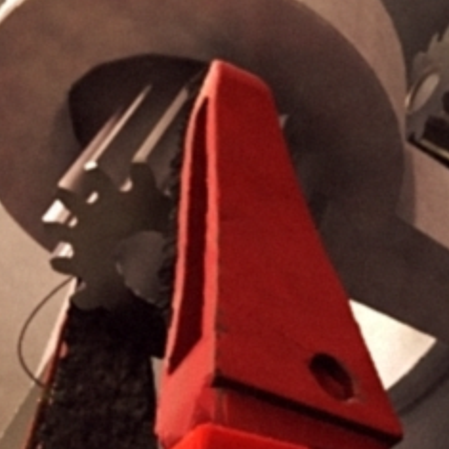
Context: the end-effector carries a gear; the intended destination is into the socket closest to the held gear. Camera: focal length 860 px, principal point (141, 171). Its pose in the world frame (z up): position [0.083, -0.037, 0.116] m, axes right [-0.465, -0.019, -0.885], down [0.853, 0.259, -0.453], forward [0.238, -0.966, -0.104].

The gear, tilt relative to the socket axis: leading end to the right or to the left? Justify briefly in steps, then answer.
Leading end at (212, 180)
10 mm back along its center line: (193, 213)
If it were straight, that would be at (201, 218)
The difference has a component of 9.2 px to the left
At about 5.87 px/mm, that's 9.2 / 5.87 = 1.6 mm
Its rear end leans asin(1.6 / 10) = 9° that way, so its leading end points to the right
So: Right
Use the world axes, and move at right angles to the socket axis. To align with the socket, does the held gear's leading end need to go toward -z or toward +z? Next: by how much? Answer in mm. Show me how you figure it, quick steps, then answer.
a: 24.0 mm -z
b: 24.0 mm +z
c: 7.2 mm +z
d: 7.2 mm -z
Move to the right ≈ -7.9 mm, along [-0.20, 0.11, -0.97]
Move further from the camera ≈ 2.2 mm, along [0.85, -0.47, -0.23]
z: -7.9 × -0.97 + 2.2 × -0.23 = 7.2 mm
So: c
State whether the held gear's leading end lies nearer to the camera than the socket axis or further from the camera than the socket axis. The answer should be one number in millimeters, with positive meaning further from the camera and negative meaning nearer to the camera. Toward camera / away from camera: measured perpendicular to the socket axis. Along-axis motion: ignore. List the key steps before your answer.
Leading end at (212, 180), socket at (172, 163)
Gap along the axis ≈ 3.8 mm
Pushed straight in, it lands at (216, 167)
Its miss has a component of 9.1 px nearer to the camera
Scale that way ≈ 4.07 px/mm
Offset = 9.1 / 4.07 = 2.2 mm
So: -2.2
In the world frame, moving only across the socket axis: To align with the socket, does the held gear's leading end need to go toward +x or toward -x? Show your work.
Move to the right ≈ -7.9 mm, along [-0.20, 0.11, -0.97]
Move further from the camera ≈ 2.2 mm, along [0.85, -0.47, -0.23]
x: -7.9 × -0.2 + 2.2 × 0.85 = 3.4 mm
So: +x
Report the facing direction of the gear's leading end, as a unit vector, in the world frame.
[-0.47, -0.87, -0.16]
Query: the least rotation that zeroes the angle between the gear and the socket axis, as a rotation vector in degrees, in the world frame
[-8, 5, 0]
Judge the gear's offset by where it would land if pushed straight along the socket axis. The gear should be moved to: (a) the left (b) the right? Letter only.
a
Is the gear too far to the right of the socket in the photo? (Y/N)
Y
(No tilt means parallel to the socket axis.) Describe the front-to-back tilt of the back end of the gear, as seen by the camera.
Leaning toward the camera
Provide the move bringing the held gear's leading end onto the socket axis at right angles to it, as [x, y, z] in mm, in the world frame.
[3.5, -2.0, 7.2]
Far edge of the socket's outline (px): (148, 247)
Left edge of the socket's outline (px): (49, 125)
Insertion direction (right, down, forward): [0.24, -0.64, 0.73]
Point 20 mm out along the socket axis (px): (146, 238)
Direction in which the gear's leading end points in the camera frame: [0.38, -0.56, 0.74]
